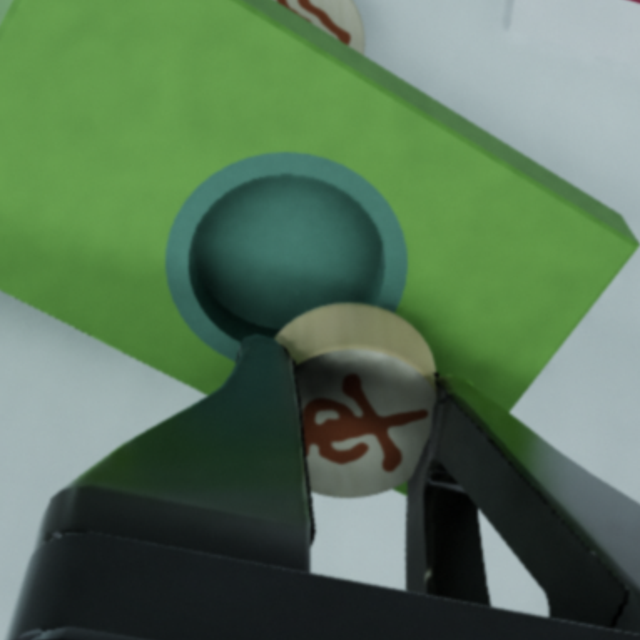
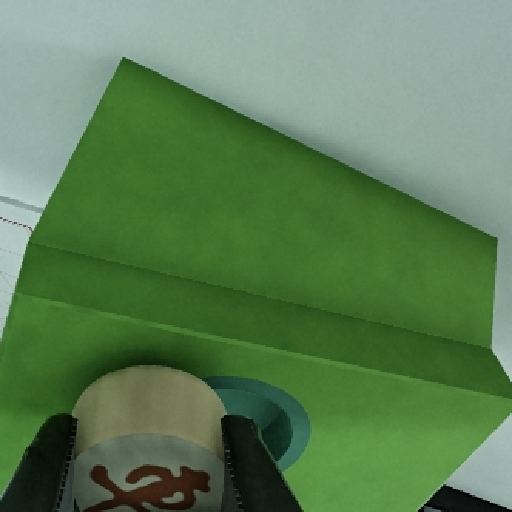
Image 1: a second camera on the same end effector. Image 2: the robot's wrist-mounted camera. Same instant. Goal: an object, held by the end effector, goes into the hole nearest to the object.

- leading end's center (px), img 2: [149, 418]
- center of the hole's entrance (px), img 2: [215, 438]
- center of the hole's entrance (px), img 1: [287, 267]
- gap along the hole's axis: 0.0044 m
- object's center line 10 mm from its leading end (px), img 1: [350, 416]
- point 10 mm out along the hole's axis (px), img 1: [286, 298]
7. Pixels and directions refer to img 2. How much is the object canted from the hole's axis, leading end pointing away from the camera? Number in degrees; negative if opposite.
4.5
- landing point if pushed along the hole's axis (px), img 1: [346, 359]
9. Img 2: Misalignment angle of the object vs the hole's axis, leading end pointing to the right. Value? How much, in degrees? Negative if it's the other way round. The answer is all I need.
1.2
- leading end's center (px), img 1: [347, 374]
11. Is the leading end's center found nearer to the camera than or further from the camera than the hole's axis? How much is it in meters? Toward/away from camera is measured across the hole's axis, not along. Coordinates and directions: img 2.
nearer, 0.0130 m
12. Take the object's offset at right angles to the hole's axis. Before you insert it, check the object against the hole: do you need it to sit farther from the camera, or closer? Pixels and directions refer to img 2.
Farther
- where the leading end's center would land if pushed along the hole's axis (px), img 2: [149, 394]
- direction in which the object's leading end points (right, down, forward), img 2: [0.01, -0.44, 0.90]
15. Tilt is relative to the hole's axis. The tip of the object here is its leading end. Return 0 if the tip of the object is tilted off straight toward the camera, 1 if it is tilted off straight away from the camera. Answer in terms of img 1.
0
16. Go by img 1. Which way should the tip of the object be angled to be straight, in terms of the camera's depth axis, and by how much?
Away from the camera, 4.7°
